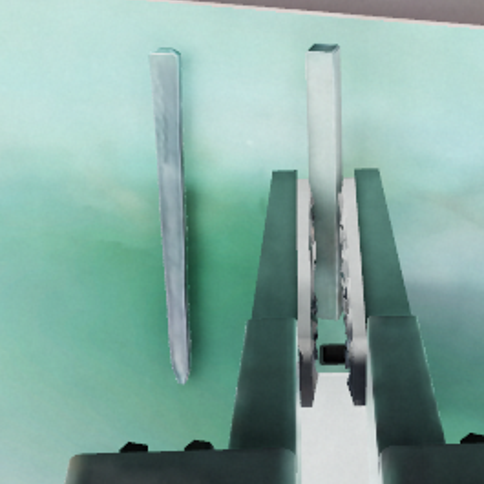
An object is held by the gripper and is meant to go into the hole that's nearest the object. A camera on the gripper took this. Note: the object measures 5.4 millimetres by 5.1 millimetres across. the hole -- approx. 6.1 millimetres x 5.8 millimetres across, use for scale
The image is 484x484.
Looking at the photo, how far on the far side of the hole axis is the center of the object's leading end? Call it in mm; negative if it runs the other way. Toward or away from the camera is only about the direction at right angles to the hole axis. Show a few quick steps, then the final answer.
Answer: Leading end at (328, 312), hole at (338, 354)
Gap along the axis ≈ 8.9 mm
Pushed straight in, it lands at (330, 355)
Its miss has a component of 0.8 px closer to the camera
Scale that way ≈ 2.81 px/mm
Offset = 0.8 / 2.81 = 0.3 mm
Final answer: -0.3
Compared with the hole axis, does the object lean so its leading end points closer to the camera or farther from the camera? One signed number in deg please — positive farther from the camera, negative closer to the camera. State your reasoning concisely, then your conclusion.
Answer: If it were straight, the object would be seen about 61° from end-on
It's seen about 59° from end-on
Its back end leans 61 - 59 = 2° closer to the camera, so its leading end points farther from the camera
Final answer: +2
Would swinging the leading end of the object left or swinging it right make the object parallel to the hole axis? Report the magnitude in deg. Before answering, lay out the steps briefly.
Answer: Leading end at (328, 312)
50 mm back along its center line: (323, 58)
If it were straight, that would be at (322, 54)
The difference has a component of 1.1 px right
At about 5.74 px/mm, that's 1.1 / 5.74 = 0.2 mm
Its back end leans asin(0.2 / 50) = 0° that way
Final answer: 0 degrees
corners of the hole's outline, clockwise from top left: (323, 346), (353, 345), (353, 362), (323, 363)
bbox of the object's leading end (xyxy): [311, 303, 345, 322]
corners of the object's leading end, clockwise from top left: (319, 303), (345, 306), (338, 322), (311, 318)
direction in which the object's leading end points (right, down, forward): [0.02, 0.95, 0.30]
